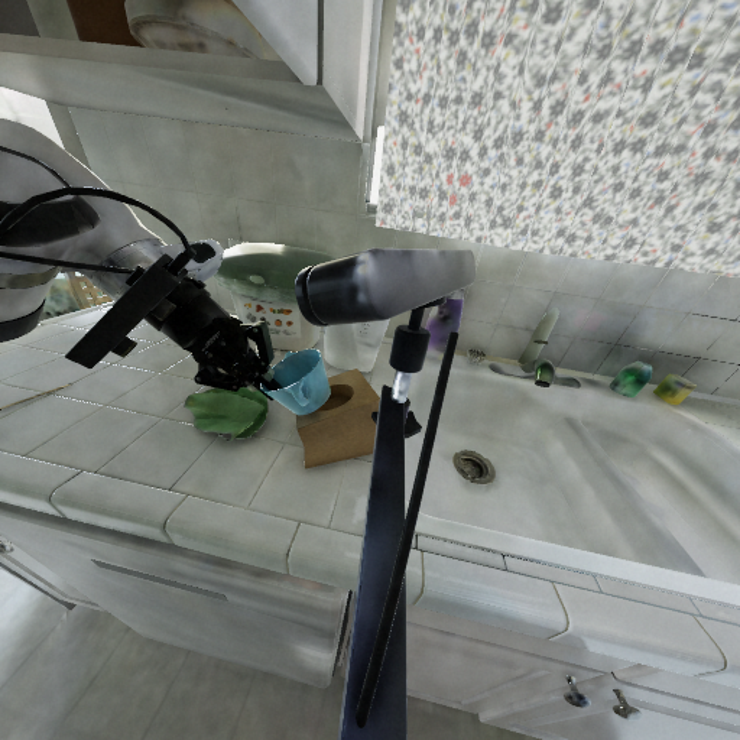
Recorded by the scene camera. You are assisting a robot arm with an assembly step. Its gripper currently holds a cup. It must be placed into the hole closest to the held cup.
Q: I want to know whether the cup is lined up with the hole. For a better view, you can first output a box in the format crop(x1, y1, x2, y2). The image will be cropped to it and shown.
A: crop(230, 320, 380, 470)
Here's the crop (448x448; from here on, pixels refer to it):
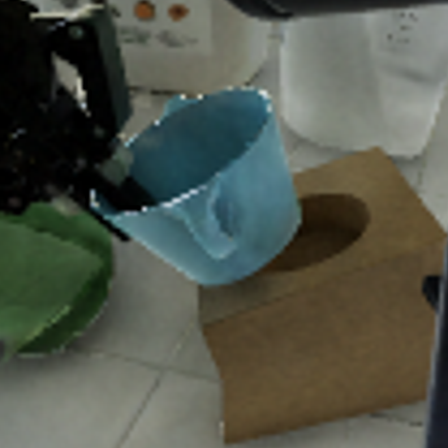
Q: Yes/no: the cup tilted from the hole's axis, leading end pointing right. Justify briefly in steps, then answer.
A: Leading end at [245, 238]
50 mm back along its center line: [195, 168]
If it were straight, that would be at [214, 156]
The difference has a component of 21.9 px left
At about 2.06 px/mm, that's 21.9 / 2.06 = 10.6 mm
Its rear end leans asin(10.6 / 50) = 12° that way, so its leading end points right
Answer: Yes
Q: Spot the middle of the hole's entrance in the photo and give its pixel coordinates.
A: [300, 230]
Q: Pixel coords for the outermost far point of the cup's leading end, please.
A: [235, 208]
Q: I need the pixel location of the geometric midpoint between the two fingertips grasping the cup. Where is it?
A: [142, 223]
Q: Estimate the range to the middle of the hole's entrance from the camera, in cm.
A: 41.9 cm
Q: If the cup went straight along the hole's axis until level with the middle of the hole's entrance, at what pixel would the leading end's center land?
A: [250, 253]
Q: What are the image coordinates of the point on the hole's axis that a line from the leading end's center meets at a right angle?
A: [295, 215]
